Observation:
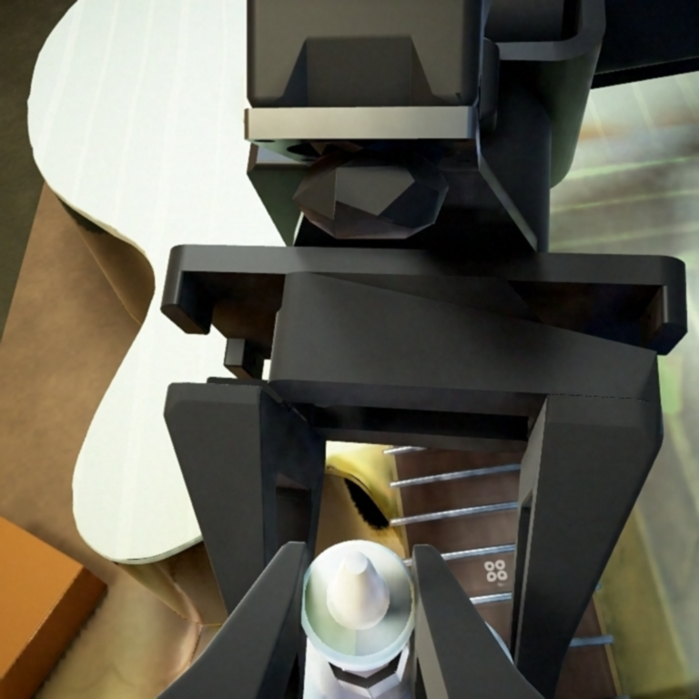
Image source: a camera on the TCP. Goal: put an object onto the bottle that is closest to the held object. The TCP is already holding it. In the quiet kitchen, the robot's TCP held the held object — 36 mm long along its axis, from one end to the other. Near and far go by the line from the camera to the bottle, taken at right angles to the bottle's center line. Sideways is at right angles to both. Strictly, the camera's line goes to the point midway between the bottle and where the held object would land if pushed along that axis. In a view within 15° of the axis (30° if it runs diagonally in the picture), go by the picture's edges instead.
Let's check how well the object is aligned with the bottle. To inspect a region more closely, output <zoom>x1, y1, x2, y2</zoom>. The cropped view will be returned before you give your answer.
<zoom>170, 339, 530, 699</zoom>
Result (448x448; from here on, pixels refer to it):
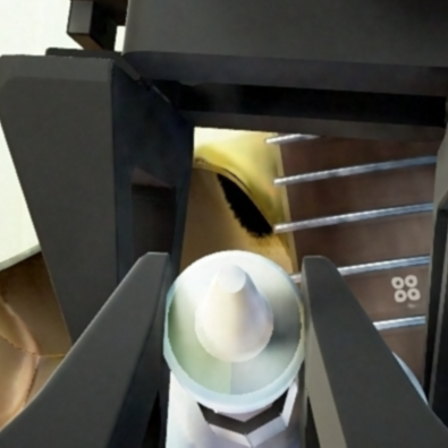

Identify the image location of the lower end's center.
(235, 338)

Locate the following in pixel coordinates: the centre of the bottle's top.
(241, 378)

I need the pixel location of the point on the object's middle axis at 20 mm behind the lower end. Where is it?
(233, 309)

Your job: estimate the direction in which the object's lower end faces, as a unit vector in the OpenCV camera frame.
[0.02, 0.45, 0.89]

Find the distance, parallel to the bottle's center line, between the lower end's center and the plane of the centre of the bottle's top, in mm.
Unclear from nearly end-on: probably 0 to 12 mm. A side view would help.

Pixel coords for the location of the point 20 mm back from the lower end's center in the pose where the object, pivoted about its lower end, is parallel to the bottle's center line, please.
(212, 282)

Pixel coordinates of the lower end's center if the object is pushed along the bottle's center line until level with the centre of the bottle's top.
(238, 347)

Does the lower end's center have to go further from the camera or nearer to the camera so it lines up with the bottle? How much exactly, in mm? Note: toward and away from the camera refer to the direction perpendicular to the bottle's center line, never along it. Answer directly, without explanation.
3 mm nearer

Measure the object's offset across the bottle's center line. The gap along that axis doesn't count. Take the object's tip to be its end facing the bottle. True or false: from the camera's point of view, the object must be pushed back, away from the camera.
False

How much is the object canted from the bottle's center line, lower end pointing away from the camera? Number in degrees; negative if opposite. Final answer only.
9

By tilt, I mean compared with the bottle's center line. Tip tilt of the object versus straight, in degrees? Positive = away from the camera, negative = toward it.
+9°
